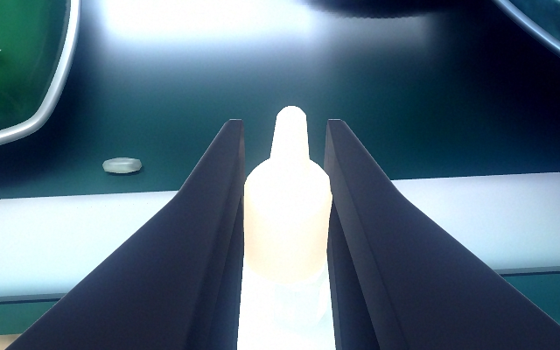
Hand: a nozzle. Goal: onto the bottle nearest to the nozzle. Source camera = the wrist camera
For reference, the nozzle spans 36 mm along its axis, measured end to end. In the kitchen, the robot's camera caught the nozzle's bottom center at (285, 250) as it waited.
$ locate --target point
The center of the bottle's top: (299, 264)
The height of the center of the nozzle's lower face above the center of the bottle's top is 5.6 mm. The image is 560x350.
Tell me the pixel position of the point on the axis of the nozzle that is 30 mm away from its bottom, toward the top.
(285, 138)
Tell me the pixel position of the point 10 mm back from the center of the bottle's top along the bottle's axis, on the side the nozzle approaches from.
(301, 237)
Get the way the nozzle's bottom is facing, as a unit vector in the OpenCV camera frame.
[0.00, 0.71, 0.70]
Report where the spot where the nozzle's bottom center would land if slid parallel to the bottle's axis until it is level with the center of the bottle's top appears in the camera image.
(285, 265)
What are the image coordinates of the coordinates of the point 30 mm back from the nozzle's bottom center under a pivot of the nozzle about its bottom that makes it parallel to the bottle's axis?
(288, 150)
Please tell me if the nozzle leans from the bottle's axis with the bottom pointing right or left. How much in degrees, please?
right, 1°
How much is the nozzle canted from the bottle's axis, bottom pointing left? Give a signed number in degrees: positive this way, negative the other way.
-1
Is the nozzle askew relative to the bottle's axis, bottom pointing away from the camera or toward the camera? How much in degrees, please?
toward, 5°
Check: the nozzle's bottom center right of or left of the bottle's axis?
left
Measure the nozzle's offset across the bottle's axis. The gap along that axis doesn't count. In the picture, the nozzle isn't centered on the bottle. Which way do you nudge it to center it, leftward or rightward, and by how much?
Rightward, 3.0 mm
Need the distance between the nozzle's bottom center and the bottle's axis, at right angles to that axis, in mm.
3.1 mm
